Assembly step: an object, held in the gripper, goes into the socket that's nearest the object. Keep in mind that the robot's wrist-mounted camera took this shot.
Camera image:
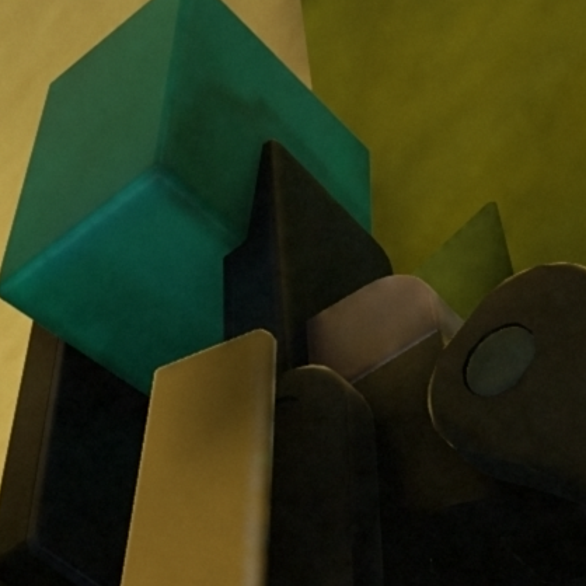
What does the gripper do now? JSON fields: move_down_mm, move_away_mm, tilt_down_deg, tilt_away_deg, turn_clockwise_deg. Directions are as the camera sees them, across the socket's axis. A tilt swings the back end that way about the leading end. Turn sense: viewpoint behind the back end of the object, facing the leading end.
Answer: {"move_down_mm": 0.5, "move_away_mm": -2.6, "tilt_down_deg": 14, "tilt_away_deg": 2, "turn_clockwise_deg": 0}
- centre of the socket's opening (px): [454, 356]
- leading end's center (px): [302, 292]
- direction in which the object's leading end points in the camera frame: [0.62, 0.55, 0.56]
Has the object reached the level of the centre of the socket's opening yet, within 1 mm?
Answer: no
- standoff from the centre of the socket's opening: 23.9 mm
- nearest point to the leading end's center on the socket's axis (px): [313, 301]
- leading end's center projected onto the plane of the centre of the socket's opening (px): [443, 347]
